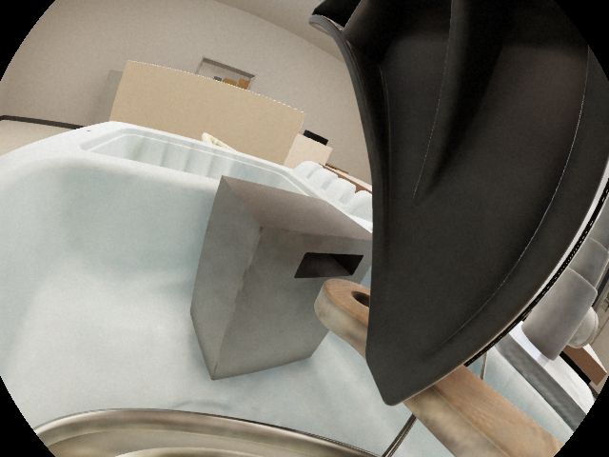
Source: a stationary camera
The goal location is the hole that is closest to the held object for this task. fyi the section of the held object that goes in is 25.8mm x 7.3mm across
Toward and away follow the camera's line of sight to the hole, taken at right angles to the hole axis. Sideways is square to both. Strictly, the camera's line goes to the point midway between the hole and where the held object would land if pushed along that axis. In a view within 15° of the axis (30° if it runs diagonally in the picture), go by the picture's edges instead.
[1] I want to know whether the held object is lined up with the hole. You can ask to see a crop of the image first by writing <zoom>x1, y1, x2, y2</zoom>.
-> <zoom>210, 137, 530, 457</zoom>
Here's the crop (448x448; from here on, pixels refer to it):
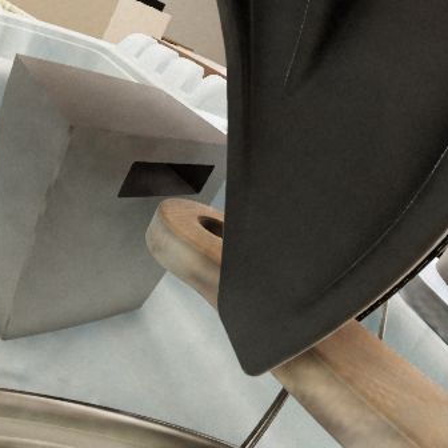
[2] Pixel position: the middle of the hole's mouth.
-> [171, 180]
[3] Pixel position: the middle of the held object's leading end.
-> [179, 212]
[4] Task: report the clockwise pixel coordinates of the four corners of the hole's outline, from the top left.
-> [133, 161], [215, 165], [199, 193], [116, 197]
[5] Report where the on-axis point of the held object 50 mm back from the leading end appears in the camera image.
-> [350, 375]
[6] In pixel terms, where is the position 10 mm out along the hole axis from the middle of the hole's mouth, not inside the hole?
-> [199, 207]
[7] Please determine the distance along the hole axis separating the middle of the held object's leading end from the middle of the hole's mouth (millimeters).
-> 6 mm
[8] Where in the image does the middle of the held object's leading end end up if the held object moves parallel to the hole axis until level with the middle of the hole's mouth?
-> [164, 196]
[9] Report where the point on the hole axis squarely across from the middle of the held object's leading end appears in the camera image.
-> [187, 195]
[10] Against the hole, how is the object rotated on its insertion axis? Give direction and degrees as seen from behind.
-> Clockwise 4°
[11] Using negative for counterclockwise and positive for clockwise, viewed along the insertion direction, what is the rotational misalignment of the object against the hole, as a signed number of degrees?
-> +4°
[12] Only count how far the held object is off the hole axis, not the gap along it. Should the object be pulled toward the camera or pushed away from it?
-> pulled
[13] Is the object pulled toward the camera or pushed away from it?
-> pushed
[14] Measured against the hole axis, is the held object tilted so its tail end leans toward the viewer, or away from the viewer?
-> toward
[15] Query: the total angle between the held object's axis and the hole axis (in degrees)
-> 18°
